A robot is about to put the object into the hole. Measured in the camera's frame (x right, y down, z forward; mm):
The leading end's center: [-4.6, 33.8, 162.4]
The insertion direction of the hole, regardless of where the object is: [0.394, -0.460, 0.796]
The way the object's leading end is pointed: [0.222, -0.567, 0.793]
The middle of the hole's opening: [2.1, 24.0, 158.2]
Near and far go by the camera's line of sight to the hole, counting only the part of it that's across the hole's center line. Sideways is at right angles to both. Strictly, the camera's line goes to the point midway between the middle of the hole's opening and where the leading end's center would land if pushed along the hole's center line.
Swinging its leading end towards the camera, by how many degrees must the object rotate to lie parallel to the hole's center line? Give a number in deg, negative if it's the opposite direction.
-1
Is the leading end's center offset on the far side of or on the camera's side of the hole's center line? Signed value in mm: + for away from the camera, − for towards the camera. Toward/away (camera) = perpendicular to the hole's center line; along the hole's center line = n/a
12.1
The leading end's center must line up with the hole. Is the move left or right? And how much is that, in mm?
Right, 0.5 mm
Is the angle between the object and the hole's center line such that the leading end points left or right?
Left
